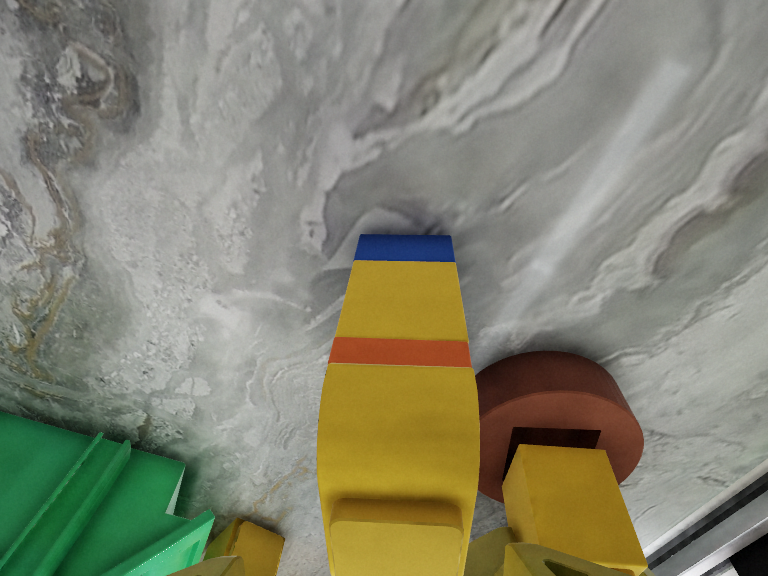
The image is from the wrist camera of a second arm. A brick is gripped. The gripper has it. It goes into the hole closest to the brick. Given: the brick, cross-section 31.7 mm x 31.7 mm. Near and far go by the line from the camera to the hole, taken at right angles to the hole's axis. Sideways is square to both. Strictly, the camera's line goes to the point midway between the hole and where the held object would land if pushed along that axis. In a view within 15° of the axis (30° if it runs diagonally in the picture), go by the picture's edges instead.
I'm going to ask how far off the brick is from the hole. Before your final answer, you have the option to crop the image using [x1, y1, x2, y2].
[450, 336, 690, 576]
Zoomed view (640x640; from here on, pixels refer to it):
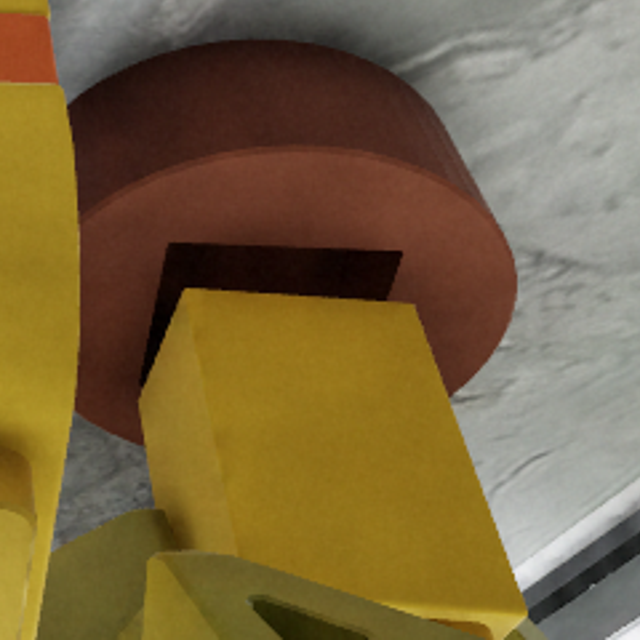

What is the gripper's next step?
Swing the brick's back end 2° to the right and 7° toward the viewer, pivoting on its leading end. Twist it 3° anticlockwise, as seen from its back end. Shift the brick 1 mm to the right and 2 mm toward the viewer. Then push it straight in.

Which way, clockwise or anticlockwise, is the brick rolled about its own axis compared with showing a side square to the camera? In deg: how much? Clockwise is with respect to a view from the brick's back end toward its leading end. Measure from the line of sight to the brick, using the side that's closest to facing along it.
22° clockwise
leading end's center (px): [268, 355]
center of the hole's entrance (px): [264, 322]
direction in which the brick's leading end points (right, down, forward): [0.05, -0.62, 0.78]
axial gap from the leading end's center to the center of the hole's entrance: 4 mm
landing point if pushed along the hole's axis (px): [260, 330]
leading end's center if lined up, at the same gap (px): [271, 346]
